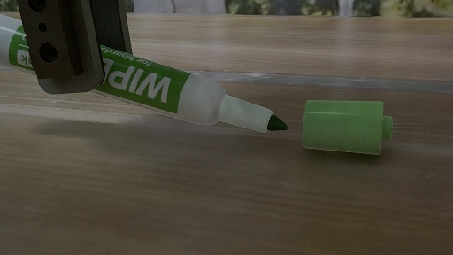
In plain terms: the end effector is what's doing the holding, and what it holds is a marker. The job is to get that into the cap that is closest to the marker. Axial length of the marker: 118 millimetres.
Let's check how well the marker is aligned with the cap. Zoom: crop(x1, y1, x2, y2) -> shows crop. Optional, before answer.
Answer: crop(210, 30, 340, 160)
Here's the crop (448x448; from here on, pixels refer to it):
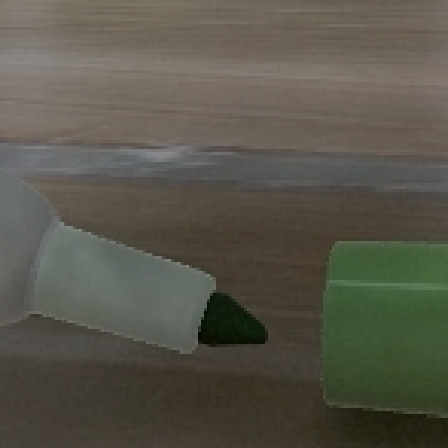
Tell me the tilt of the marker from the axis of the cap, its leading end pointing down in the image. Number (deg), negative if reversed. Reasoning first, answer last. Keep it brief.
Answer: Leading end at (269, 337)
20 mm back along its center line: (72, 277)
If it were straight, that would be at (67, 325)
The difference has a component of 48.4 px up in the image
At about 10.2 px/mm, that's 48.4 / 10.2 = 4.7 mm
Its tail end leans asin(4.7 / 20) = 14° that way, so its leading end points down in the image
Final answer: 14
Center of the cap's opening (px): (332, 323)
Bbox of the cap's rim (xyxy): [322, 253, 341, 393]
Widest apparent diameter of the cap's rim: 141 px
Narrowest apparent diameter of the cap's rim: 17 px
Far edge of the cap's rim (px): (340, 324)
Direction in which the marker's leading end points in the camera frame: [0.94, 0.29, -0.17]
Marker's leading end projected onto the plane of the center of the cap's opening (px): (331, 340)
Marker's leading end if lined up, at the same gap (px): (269, 320)
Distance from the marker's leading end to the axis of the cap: 1.7 mm
